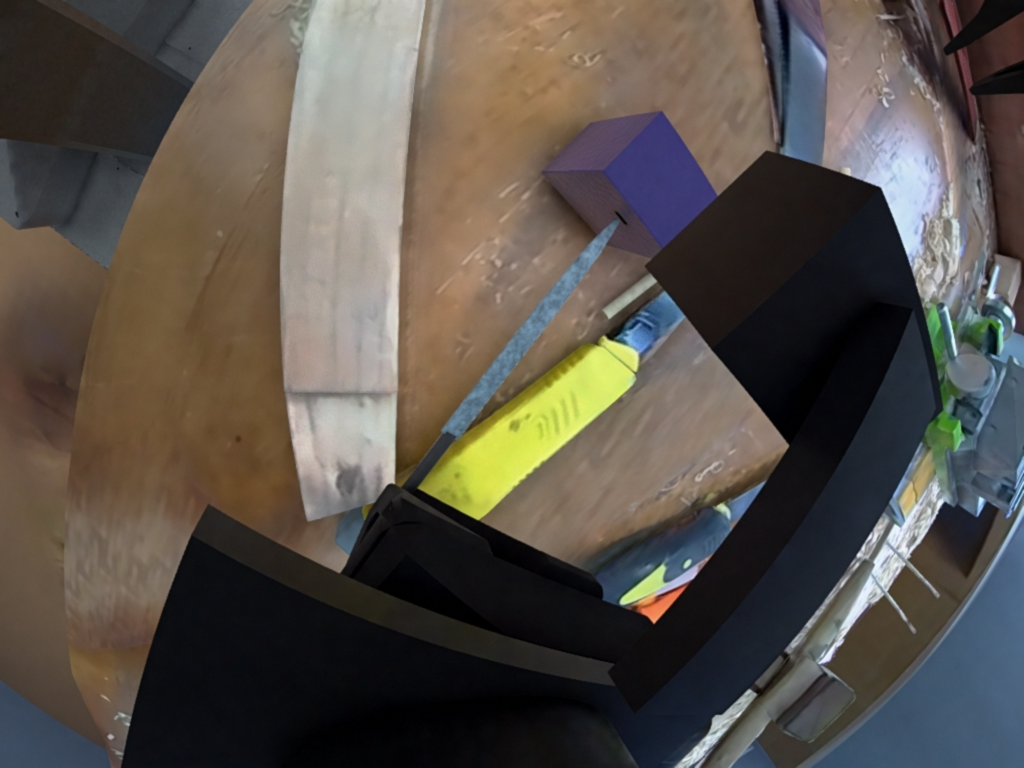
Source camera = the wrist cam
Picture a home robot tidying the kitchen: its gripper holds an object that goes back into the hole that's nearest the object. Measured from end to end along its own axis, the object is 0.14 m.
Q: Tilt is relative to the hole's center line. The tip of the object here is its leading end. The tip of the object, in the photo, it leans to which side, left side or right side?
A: left
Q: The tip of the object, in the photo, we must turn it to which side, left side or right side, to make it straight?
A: right
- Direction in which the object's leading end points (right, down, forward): [0.61, -0.78, -0.12]
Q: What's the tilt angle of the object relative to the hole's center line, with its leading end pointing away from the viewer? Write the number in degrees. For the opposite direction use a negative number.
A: -1
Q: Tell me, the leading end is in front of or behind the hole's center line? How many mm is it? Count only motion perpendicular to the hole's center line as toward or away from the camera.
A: Behind, 0.3 mm
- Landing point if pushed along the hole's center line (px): [619, 217]
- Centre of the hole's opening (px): [621, 218]
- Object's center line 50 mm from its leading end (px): [518, 346]
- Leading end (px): [617, 219]
